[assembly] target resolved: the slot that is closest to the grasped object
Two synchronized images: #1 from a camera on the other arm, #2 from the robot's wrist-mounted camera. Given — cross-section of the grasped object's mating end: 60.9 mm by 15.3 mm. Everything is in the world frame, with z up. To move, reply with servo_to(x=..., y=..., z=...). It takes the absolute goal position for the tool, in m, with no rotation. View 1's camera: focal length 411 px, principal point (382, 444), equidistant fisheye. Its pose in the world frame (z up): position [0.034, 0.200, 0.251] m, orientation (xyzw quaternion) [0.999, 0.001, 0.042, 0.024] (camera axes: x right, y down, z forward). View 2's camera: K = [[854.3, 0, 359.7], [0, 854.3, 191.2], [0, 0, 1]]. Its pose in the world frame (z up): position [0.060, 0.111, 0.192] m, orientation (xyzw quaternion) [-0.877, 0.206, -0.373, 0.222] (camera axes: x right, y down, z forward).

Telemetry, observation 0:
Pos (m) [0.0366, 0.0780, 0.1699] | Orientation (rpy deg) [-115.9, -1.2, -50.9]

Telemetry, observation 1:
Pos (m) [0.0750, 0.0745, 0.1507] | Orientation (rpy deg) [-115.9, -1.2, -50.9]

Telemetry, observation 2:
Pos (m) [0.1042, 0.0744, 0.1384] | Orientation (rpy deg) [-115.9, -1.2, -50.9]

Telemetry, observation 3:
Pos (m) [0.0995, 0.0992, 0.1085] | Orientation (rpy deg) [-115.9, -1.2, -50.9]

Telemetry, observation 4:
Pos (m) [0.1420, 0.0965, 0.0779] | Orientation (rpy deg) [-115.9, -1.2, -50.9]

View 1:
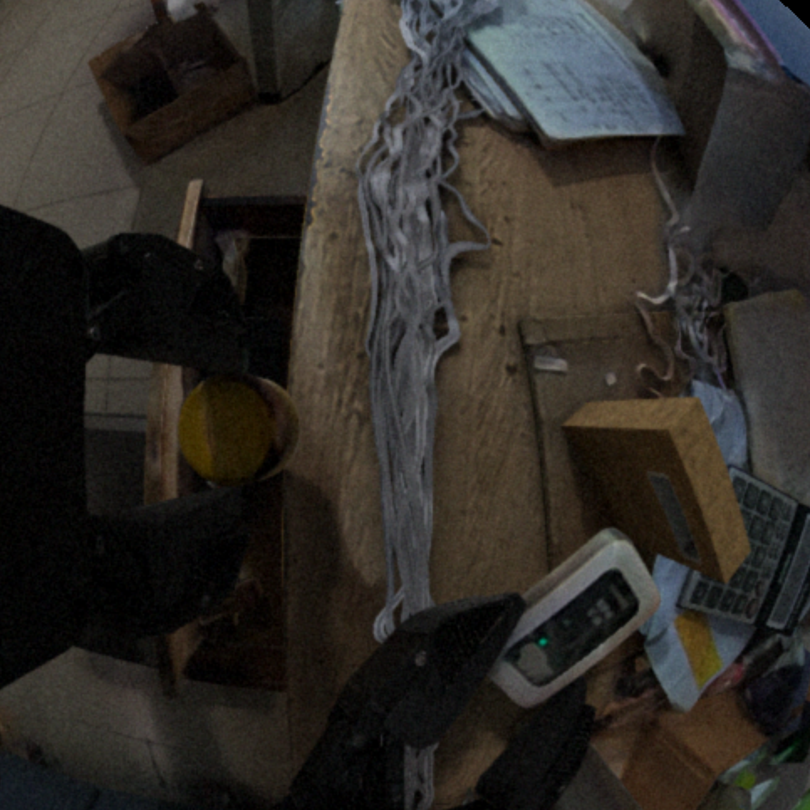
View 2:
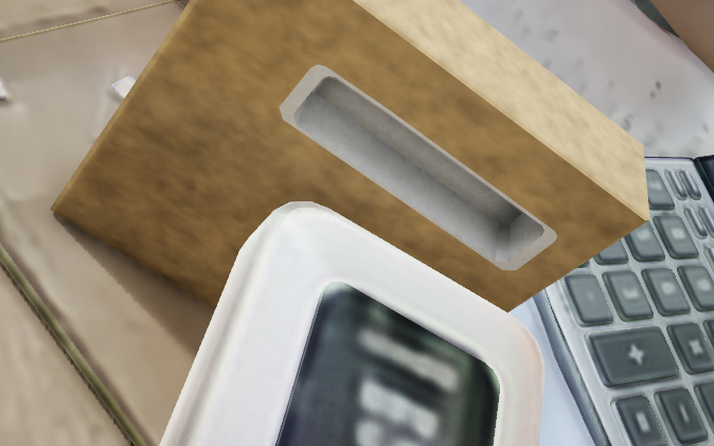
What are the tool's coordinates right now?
[0.1420, 0.0965, 0.0779]
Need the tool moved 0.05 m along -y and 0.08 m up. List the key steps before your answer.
Now at [0.1420, 0.0965, 0.0779]
Move by [0.0000, -0.0500, 0.0800]
x: 0.1420 + 0.0000 = 0.1420
y: 0.0965 - 0.0500 = 0.0465
z: 0.0779 + 0.0800 = 0.1579
Answer: servo_to(x=0.1420, y=0.0465, z=0.1579)
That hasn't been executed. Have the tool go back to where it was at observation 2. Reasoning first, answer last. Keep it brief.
Now at [0.1420, 0.0965, 0.0779]
Move by [-0.0378, -0.0221, 0.0605]
x: 0.1420 - 0.0378 = 0.1042
y: 0.0965 - 0.0221 = 0.0744
z: 0.0779 + 0.0605 = 0.1384
Answer: servo_to(x=0.1042, y=0.0744, z=0.1384)
